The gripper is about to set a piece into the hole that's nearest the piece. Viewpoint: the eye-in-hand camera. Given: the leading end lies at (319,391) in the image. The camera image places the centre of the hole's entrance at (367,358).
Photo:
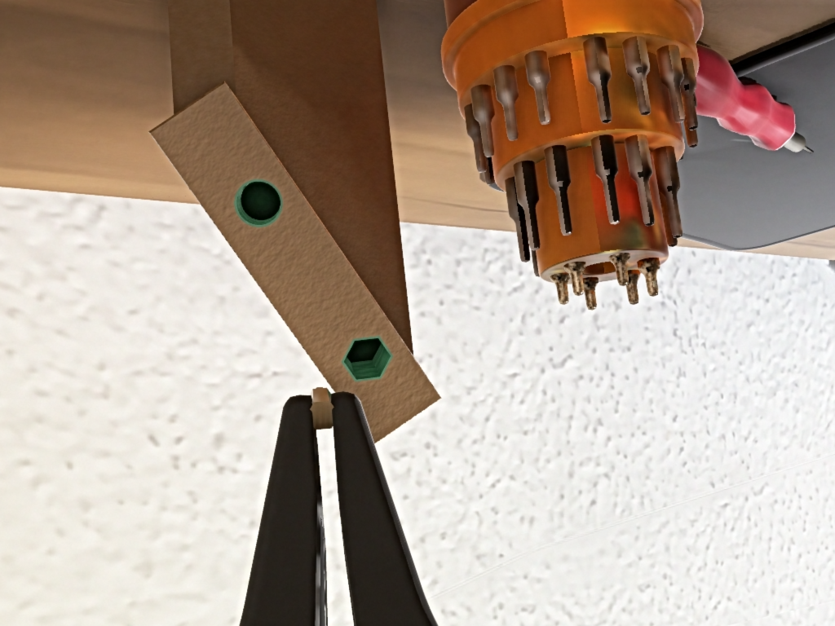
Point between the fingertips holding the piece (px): (322,407)
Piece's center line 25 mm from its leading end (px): (322,412)
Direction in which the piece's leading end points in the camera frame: [-0.12, -0.02, 0.99]
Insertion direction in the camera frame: [-0.14, -0.15, 0.98]
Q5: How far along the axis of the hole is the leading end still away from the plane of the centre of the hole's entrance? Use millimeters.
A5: Unclear when looking along the axis: about 3 to 20 mm. A look from the side would help.
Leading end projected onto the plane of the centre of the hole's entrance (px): (317,375)
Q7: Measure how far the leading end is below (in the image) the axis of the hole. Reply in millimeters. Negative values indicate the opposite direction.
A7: 2.7
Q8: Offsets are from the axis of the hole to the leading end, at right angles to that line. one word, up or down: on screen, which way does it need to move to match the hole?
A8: up
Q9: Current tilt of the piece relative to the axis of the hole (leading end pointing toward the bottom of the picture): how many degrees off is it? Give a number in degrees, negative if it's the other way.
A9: 7
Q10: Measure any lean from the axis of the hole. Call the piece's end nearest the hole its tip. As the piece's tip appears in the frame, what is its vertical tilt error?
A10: Tip tilted down
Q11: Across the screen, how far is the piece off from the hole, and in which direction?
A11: 8.5 mm to the left
